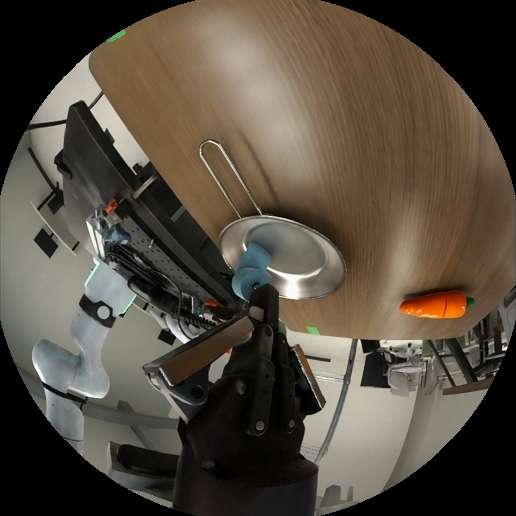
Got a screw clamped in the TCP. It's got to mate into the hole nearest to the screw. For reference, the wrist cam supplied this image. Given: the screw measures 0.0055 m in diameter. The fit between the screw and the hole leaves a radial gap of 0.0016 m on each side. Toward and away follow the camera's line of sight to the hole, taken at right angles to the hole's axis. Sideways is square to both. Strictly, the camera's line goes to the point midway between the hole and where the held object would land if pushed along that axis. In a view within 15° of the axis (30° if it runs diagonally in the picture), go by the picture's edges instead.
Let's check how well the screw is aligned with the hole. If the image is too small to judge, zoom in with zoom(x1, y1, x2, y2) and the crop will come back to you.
zoom(220, 240, 320, 340)
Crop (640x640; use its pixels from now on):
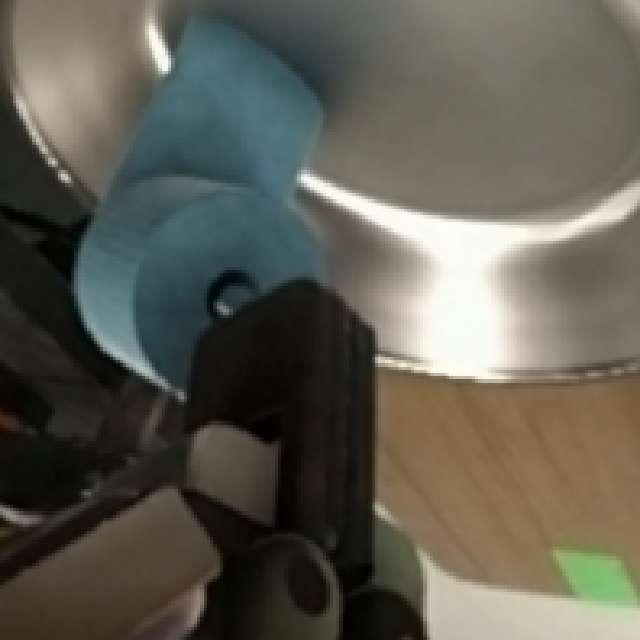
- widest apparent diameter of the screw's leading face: 40 px
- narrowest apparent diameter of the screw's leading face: 34 px
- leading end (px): (233, 303)
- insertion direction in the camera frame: [-0.45, -0.03, 0.89]

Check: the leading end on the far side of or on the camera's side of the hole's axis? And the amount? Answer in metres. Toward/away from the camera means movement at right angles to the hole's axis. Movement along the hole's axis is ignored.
camera's side, 0.0019 m

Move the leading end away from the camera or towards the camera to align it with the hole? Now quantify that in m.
away, 0.0019 m

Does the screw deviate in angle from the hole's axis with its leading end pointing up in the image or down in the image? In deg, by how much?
Hard to tell from this view: probably between 36° up and 5° down. A closer look or another angle would help.
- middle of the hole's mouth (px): (233, 299)
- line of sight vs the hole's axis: 28°
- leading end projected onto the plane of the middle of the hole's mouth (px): (221, 299)
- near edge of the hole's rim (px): (208, 289)
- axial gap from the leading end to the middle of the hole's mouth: 0.0039 m
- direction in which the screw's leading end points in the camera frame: [-0.42, -0.12, 0.90]
